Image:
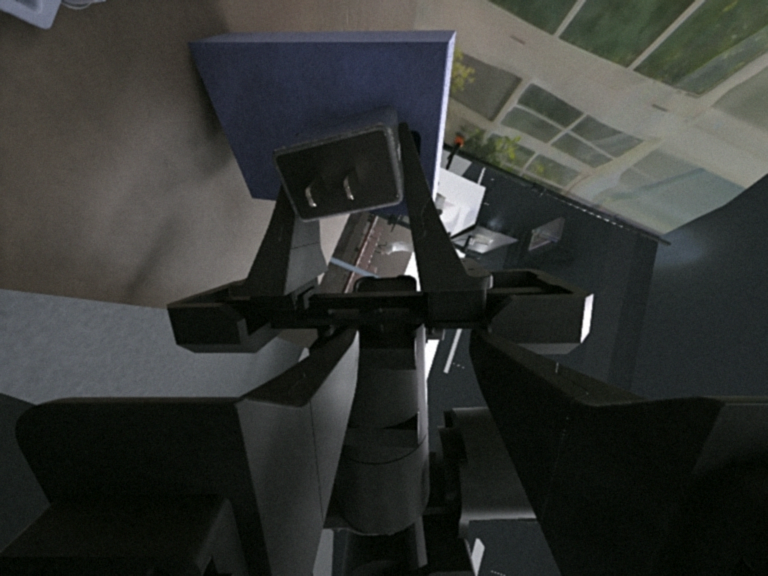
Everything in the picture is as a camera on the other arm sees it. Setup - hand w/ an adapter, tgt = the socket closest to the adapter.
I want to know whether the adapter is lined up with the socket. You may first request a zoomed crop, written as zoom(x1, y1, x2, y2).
zoom(220, 10, 500, 290)
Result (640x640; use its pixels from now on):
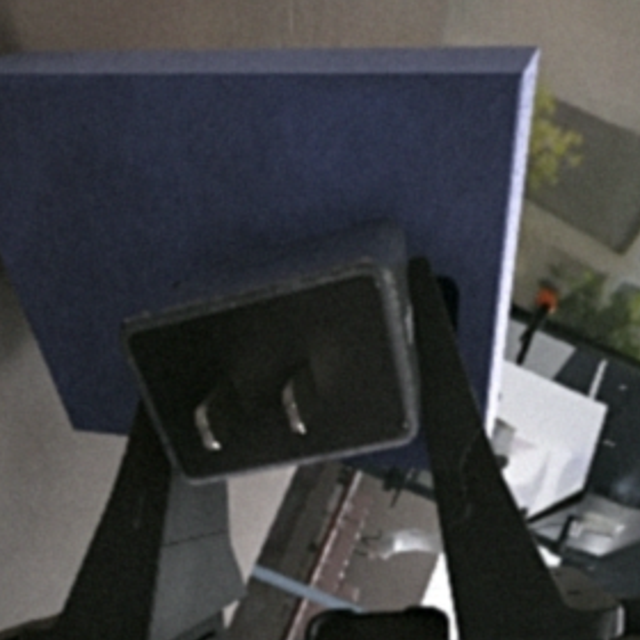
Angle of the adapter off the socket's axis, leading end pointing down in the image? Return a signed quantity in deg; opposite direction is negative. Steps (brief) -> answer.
Leading end at (316,310)
50 mm back along its center line: (273,383)
If it were straight, that would be at (226,428)
The difference has a component of 48.5 px up in the image
At about 5.81 px/mm, that's 48.5 / 5.81 = 8.3 mm
Its back end leans asin(8.3 / 50) = 10° that way, so its leading end points down in the image
Answer: 10
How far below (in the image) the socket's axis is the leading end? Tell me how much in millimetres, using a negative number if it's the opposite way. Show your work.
Leading end at (316,310), socket at (363,337)
Gap along the axis ≈ 7.4 mm
Pushed straight in, it lands at (326,296)
Its miss has a component of 36.7 px up in the image
Scale that way ≈ 4.53 px/mm
Offset = 36.7 / 4.53 = 8.1 mm
Answer: -8.1
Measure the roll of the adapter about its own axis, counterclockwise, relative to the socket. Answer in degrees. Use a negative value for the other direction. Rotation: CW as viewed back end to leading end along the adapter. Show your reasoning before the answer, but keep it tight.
Across its leading end, its midline runs from (298,238) to (333,373)
Matched to the socket, that would run from (312,237) to (320,374)
So it's rolled about 13° counterclockwise
Answer: 13
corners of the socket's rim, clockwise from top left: (265,265), (460,276), (452,403), (283,387)
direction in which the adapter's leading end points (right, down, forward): [0.07, -0.62, 0.78]
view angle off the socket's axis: 28°
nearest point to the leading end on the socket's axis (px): (354,351)
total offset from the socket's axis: 11.6 mm
